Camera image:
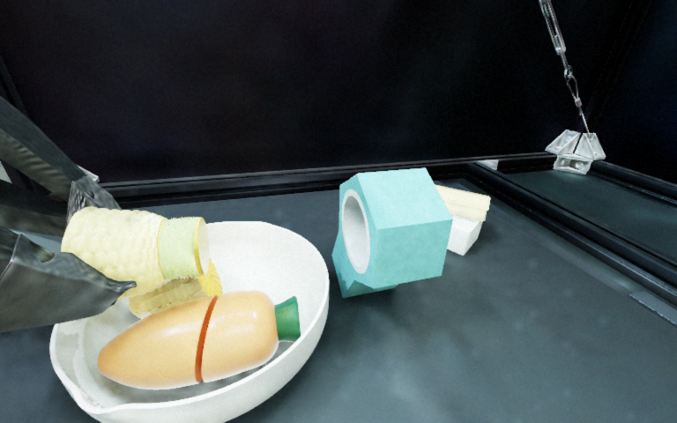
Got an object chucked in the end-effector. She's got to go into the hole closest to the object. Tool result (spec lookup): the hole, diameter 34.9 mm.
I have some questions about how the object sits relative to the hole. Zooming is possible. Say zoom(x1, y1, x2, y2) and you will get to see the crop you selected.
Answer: zoom(0, 20, 400, 420)
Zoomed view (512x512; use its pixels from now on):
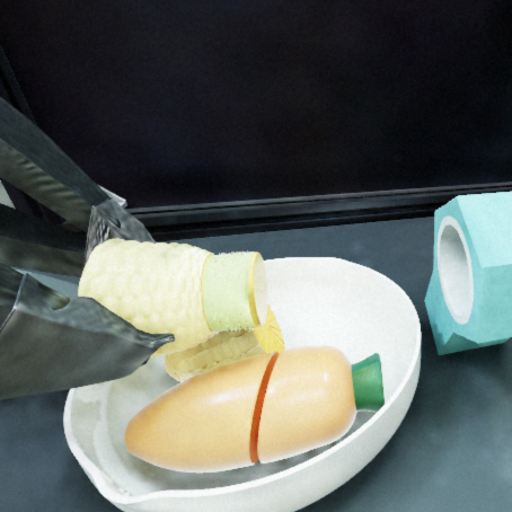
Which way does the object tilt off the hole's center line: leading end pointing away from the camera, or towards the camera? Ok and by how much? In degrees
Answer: towards, 0.1°
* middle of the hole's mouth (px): [452, 269]
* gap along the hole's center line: 67.6 mm
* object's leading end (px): [261, 288]
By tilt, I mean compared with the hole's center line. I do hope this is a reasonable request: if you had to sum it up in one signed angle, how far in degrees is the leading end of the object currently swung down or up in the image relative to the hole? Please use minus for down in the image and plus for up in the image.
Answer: -2.0°
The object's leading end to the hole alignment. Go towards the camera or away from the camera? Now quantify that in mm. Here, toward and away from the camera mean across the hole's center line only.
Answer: away, 1.2 mm
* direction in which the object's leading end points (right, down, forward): [0.96, -0.07, 0.26]
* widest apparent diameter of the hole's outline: 91 px
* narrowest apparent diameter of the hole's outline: 28 px
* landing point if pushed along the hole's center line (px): [453, 264]
